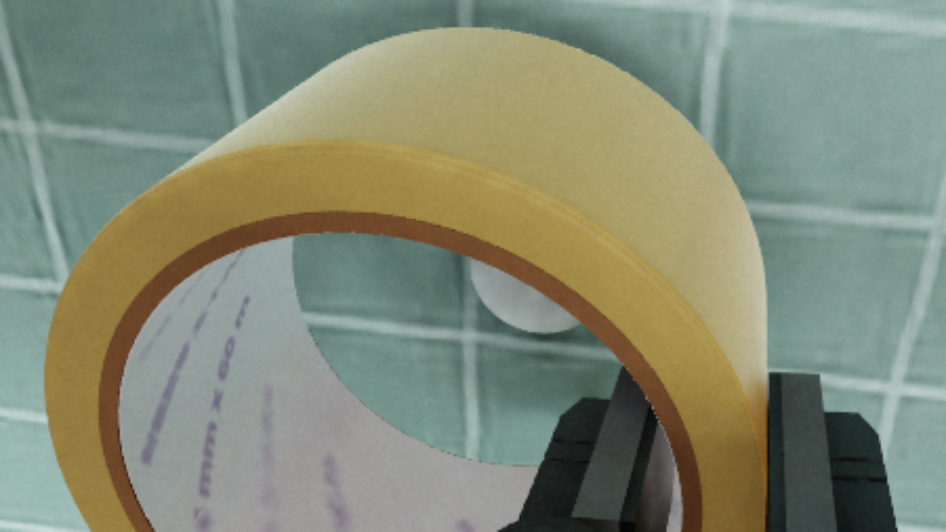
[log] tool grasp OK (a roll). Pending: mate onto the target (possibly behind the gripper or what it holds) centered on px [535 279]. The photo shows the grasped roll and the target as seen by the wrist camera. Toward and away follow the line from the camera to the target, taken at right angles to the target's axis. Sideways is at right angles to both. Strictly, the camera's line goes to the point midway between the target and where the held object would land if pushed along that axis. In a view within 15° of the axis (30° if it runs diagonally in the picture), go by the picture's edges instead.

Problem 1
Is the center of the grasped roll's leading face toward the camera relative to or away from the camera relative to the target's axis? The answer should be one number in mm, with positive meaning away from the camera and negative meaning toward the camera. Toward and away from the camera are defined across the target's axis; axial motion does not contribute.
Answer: -9.4

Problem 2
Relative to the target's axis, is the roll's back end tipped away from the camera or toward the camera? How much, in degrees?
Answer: 0 degrees

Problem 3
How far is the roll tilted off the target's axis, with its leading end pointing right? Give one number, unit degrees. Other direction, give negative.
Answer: 1

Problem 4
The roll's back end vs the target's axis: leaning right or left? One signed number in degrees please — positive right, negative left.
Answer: -1

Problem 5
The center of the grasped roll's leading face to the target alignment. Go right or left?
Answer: right

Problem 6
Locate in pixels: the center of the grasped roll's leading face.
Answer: (495, 297)

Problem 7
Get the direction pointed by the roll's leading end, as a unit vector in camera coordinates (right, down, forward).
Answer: [0.13, -0.48, 0.87]

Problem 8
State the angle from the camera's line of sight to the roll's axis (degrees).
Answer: 32

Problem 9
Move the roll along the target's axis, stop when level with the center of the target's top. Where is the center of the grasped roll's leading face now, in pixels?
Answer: (526, 230)
